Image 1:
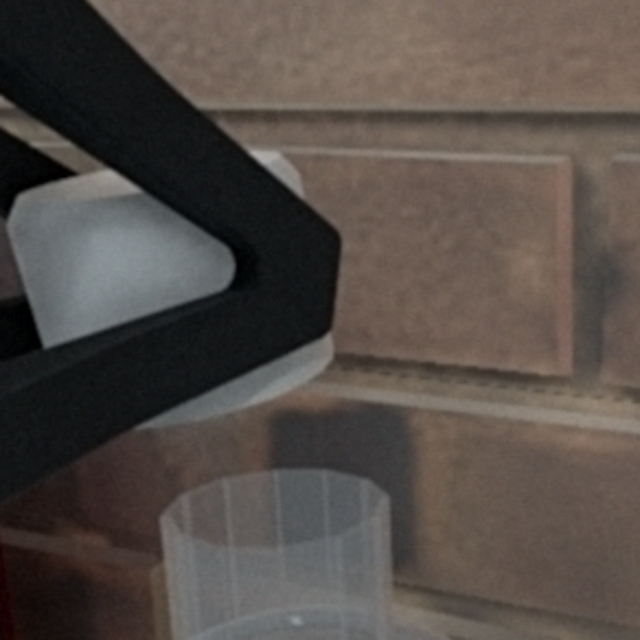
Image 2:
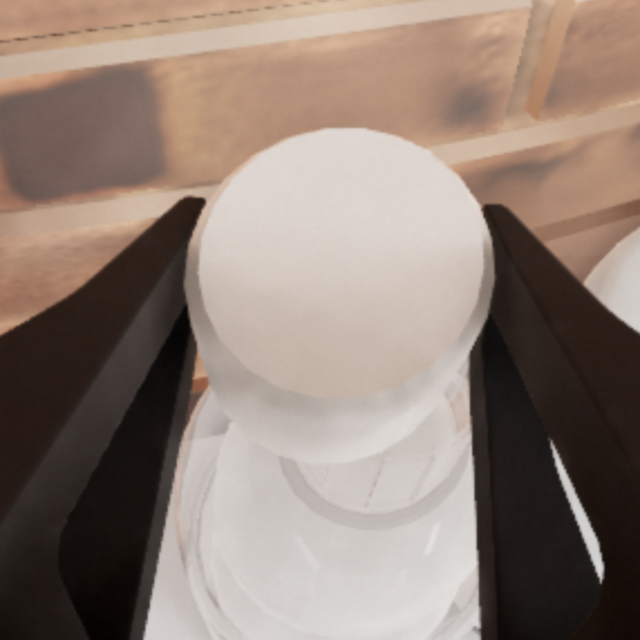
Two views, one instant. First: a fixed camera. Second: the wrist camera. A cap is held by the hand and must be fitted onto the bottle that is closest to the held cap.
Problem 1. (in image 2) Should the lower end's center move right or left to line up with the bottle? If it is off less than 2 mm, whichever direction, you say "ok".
right

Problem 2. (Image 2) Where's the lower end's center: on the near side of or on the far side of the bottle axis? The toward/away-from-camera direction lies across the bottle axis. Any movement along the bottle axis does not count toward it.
near side

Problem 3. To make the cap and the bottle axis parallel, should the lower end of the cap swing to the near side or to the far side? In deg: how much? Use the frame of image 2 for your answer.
10° to the near side
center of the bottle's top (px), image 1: (277, 505)
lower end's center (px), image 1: (203, 376)
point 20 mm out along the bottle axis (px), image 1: (268, 373)
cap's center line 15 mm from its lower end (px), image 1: (177, 276)
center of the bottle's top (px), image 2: (393, 374)
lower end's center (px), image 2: (331, 335)
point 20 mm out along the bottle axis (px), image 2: (411, 315)
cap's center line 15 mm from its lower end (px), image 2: (336, 300)
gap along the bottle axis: 18 mm
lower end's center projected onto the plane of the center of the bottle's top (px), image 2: (323, 387)
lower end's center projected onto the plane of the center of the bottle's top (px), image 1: (214, 493)

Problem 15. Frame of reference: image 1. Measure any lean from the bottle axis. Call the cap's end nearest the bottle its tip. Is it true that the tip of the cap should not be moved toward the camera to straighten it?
No

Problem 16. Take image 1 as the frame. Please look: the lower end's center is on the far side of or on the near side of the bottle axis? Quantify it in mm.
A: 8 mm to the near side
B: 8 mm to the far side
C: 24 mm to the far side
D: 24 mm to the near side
B

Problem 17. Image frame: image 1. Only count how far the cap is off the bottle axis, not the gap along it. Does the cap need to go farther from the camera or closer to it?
Closer to the camera, by 8 mm.
